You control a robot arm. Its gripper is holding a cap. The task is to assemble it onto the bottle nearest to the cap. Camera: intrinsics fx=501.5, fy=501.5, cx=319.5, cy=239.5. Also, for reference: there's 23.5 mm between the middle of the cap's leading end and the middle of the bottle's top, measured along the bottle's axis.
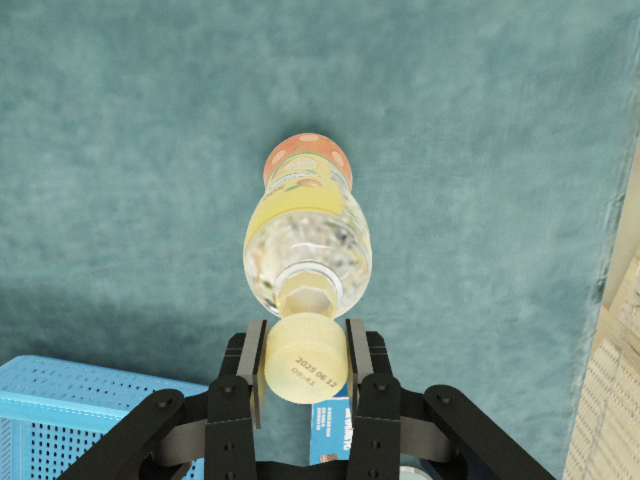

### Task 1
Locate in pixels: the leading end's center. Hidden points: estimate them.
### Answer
(306, 344)
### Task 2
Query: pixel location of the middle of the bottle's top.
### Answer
(307, 311)
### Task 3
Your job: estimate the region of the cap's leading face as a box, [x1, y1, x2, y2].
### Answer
[266, 312, 346, 374]
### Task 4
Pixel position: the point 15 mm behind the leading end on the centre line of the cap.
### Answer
(306, 372)
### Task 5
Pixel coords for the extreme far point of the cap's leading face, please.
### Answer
(306, 374)
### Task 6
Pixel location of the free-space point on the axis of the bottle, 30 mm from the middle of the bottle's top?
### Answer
(308, 353)
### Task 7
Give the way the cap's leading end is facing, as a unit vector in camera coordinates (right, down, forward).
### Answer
[-0.02, -0.48, 0.88]
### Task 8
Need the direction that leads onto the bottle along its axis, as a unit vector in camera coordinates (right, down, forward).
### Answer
[-0.02, -0.40, 0.92]
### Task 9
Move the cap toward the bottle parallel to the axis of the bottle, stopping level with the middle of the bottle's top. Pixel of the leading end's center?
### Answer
(306, 311)
